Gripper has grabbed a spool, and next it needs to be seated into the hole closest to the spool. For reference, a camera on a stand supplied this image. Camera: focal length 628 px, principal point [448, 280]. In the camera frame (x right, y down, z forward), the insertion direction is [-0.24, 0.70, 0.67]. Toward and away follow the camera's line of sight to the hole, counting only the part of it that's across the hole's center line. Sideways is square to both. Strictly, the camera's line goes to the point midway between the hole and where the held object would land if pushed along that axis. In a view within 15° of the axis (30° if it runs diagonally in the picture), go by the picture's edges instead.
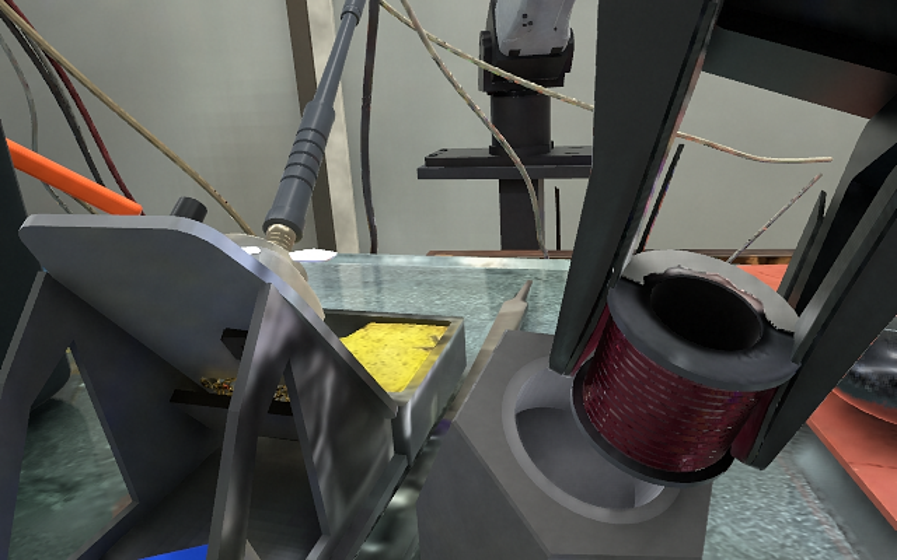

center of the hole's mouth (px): [593, 430]
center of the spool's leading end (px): [652, 414]
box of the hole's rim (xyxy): [515, 364, 671, 509]
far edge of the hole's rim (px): [629, 386]
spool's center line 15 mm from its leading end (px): [680, 358]
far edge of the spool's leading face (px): [683, 370]
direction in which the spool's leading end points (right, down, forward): [-0.12, 0.76, 0.63]
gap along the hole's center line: 9.4 mm
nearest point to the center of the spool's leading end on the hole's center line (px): [614, 402]
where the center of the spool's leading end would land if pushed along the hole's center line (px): [629, 441]
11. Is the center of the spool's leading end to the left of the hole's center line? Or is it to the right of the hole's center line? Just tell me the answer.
right
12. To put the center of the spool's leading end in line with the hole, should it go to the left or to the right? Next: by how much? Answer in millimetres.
6.4 mm left
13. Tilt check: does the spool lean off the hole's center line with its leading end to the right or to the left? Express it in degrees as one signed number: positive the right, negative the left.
8
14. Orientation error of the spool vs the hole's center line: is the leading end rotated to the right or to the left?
right
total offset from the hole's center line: 7.4 mm
